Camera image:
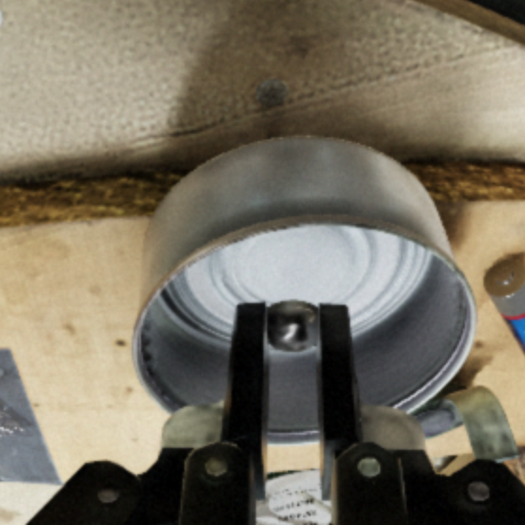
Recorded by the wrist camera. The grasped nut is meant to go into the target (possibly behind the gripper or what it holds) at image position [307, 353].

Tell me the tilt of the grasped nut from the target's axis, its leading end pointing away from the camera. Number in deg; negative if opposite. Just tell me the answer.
2
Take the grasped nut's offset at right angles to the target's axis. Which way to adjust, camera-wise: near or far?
Far.
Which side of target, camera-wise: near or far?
Near.
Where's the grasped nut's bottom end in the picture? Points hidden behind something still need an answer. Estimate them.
[292, 321]
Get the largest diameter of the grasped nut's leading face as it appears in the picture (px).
68
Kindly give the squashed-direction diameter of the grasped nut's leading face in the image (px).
44
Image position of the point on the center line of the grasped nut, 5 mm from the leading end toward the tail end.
[292, 339]
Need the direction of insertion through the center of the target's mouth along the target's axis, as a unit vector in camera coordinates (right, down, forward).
[-0.14, -0.78, 0.61]
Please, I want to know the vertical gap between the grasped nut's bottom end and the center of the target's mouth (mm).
5
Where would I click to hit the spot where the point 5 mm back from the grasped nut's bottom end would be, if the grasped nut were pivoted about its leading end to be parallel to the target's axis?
[295, 339]
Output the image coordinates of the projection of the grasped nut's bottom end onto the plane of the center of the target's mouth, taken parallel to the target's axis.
[290, 304]
